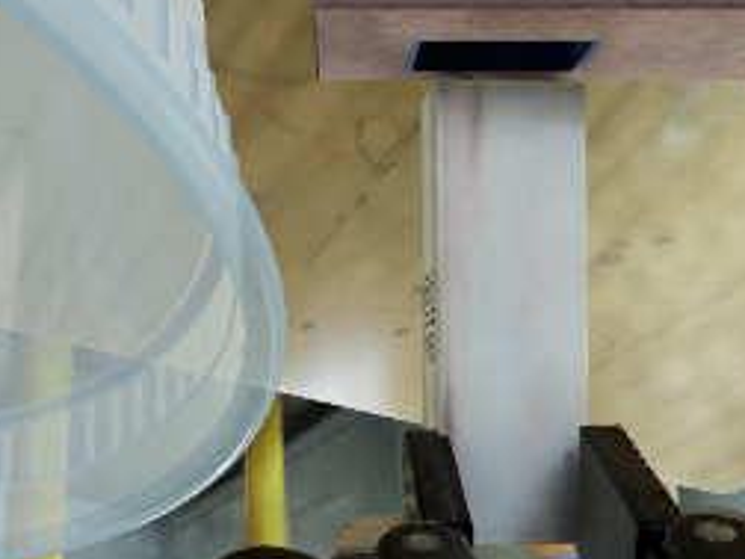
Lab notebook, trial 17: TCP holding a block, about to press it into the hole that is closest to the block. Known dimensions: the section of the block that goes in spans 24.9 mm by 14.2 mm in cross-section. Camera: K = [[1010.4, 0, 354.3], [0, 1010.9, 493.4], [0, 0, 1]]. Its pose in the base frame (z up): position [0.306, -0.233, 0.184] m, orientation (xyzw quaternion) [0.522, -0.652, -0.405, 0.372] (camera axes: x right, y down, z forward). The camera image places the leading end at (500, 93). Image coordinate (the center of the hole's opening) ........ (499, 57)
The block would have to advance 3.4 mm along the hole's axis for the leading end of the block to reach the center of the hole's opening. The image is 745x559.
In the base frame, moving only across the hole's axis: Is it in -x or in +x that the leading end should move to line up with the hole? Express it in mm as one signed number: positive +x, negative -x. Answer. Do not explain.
+7.3
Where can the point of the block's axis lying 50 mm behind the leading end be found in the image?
(503, 394)
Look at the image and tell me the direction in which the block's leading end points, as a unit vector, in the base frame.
[0.42, -0.12, -0.90]
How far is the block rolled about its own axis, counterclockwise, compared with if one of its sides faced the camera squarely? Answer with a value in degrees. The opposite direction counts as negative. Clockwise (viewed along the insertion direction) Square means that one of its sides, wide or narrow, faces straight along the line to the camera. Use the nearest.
-16.0
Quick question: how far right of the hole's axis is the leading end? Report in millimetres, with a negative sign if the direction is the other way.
+0.1
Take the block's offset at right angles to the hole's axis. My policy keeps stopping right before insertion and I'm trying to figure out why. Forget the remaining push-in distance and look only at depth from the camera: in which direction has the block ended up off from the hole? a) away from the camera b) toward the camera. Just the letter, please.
a
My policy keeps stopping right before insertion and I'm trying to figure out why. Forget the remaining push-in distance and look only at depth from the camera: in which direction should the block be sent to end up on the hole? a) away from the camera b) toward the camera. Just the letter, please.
b
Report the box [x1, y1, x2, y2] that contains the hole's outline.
[412, 41, 596, 71]
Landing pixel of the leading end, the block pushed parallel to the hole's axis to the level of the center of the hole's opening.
(500, 71)
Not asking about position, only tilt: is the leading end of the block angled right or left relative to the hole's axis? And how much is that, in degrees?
Left, 1.4°
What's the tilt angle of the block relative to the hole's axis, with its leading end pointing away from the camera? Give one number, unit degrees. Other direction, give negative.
+4.6
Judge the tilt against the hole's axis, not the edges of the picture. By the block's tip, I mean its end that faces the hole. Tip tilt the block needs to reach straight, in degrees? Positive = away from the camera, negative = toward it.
-4.6°
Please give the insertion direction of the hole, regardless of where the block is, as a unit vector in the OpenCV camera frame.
[0.00, -0.99, -0.13]
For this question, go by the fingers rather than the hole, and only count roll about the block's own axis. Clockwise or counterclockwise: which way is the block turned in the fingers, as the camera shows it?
clockwise
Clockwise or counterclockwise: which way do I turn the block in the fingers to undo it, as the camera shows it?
counterclockwise
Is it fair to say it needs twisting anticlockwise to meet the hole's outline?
Yes
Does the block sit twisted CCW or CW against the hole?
It sits twisted 6.7° CW.
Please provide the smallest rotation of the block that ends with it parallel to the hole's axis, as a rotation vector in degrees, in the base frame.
[-1, -5, 0]
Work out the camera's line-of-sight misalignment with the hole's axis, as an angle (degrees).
74.2°
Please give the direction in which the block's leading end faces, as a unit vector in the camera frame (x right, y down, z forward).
[-0.02, -1.00, -0.05]
